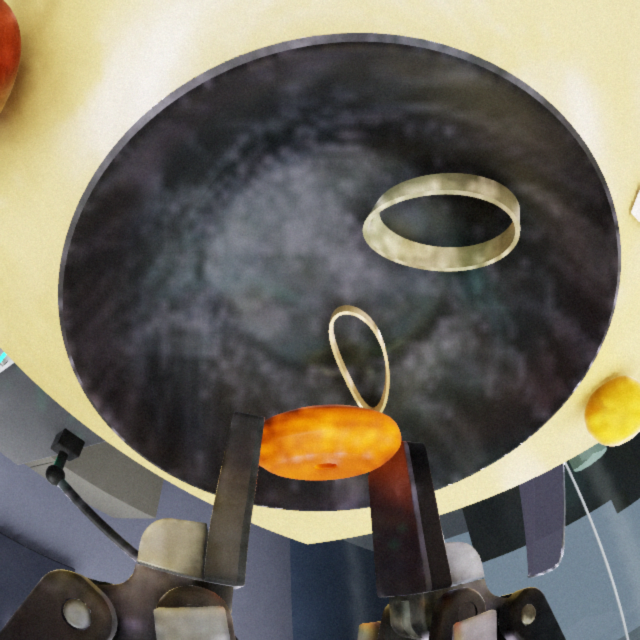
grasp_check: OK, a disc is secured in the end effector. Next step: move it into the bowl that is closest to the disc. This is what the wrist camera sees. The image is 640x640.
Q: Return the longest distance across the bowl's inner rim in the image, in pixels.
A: 555 px

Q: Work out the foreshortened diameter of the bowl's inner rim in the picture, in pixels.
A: 453 px

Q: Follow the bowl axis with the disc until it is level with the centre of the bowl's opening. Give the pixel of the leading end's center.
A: (323, 414)

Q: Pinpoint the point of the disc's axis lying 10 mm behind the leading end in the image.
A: (326, 462)

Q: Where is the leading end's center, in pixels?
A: (324, 426)

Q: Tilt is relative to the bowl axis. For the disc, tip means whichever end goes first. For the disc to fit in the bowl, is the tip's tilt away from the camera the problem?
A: No

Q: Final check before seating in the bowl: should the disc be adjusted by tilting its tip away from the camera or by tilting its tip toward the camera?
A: It should be adjusted by tilting its tip 10° away from the camera.

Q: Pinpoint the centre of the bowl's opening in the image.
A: (368, 409)

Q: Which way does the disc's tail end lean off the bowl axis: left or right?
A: left

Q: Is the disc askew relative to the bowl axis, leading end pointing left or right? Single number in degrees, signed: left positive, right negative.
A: -2
